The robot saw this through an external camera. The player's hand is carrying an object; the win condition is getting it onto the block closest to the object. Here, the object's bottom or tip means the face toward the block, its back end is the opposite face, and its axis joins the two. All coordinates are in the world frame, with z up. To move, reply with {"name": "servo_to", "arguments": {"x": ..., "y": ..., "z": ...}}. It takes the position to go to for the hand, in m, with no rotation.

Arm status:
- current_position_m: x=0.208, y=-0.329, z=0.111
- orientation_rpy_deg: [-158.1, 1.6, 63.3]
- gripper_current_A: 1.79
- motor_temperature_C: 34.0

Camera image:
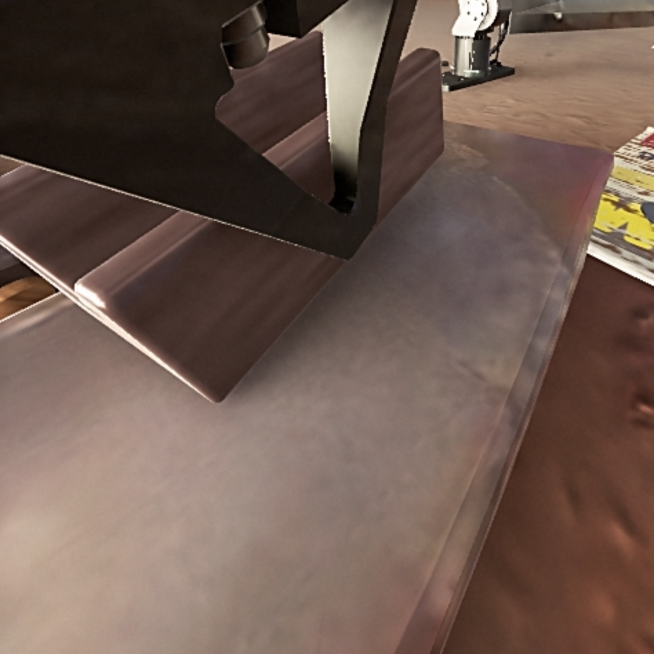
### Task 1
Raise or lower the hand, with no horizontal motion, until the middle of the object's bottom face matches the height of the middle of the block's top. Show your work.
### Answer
Now at x=0.208, y=-0.329, z=0.111
Move by x=0.000, y=0.000, z=-0.011
x: 0.208 + 0.000 = 0.208
y: -0.329 + 0.000 = -0.329
z: 0.111 - 0.011 = 0.100
Final answer: {"name": "servo_to", "arguments": {"x": 0.208, "y": -0.329, "z": 0.100}}

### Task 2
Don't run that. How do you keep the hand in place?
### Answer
{"name": "servo_to", "arguments": {"x": 0.208, "y": -0.329, "z": 0.111}}
